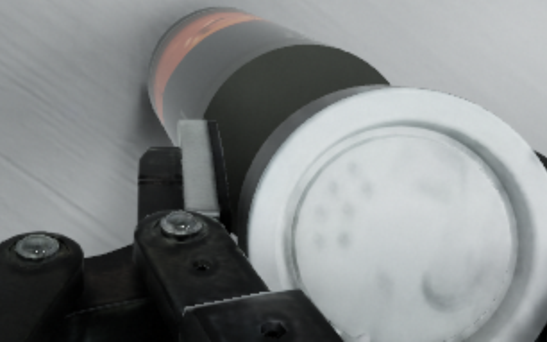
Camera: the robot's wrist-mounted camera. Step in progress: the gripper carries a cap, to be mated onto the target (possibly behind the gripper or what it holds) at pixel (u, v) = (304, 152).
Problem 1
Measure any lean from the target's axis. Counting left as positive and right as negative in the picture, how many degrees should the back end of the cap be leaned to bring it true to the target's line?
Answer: -5°
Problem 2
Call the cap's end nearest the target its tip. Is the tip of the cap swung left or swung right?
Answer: It's swung right.
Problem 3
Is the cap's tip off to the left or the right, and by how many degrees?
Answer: The right, 5°
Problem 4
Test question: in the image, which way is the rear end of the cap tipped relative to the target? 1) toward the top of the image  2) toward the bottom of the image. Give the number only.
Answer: 1
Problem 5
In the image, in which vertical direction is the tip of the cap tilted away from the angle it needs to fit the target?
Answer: Down
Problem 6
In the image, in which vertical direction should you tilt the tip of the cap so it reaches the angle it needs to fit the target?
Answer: Up
